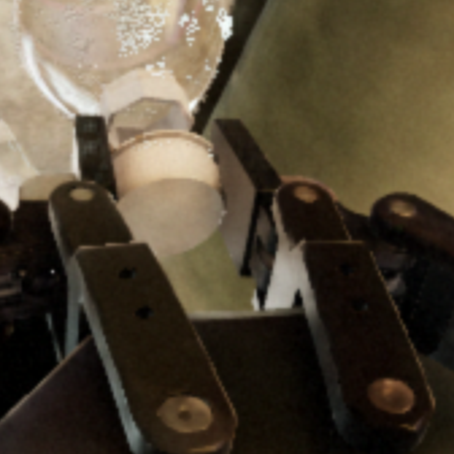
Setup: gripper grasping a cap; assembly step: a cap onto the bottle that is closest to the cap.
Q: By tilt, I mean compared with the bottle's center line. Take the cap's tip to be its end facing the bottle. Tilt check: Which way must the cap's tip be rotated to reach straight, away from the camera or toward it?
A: The tip must be rotated 5° toward the camera.
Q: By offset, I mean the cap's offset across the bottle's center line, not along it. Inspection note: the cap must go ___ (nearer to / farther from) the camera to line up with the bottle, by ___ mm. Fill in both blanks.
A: Farther from, 5.1 mm
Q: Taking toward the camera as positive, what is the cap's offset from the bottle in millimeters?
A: 5.1 mm
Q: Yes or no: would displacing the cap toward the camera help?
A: No
